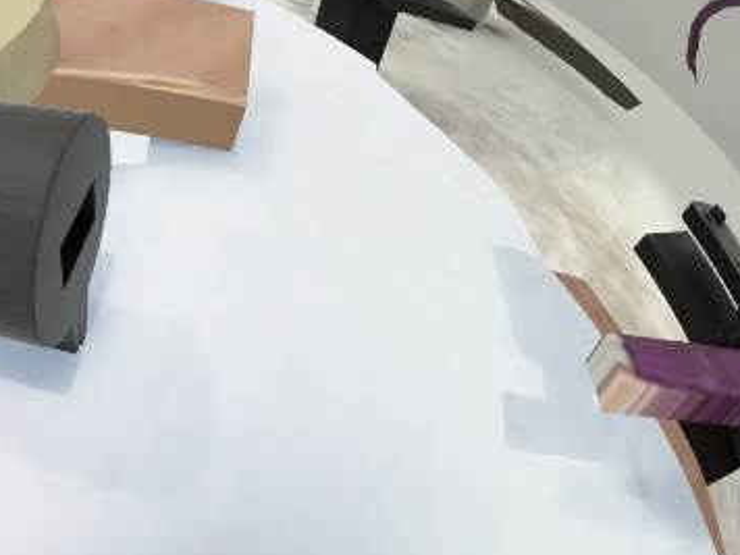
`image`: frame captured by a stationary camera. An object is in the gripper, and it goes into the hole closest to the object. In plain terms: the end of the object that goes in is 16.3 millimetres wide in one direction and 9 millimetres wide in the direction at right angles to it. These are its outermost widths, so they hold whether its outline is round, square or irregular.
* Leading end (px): (603, 371)
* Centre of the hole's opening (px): (79, 232)
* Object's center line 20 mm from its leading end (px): (659, 378)

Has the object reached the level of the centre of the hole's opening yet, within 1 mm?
No
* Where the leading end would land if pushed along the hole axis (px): (77, 221)

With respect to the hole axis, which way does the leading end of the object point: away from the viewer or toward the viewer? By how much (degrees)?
Away, 8°

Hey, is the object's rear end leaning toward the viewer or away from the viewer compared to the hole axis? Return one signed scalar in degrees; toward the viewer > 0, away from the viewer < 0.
8

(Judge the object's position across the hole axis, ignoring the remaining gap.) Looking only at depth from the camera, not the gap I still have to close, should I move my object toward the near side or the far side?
Toward the far side.

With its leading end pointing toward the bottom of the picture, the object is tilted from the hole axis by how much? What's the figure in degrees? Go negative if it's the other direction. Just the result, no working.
9

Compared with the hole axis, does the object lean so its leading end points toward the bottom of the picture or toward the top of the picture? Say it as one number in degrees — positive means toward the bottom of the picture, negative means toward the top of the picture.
9
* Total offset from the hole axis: 3.1 mm
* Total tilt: 12°
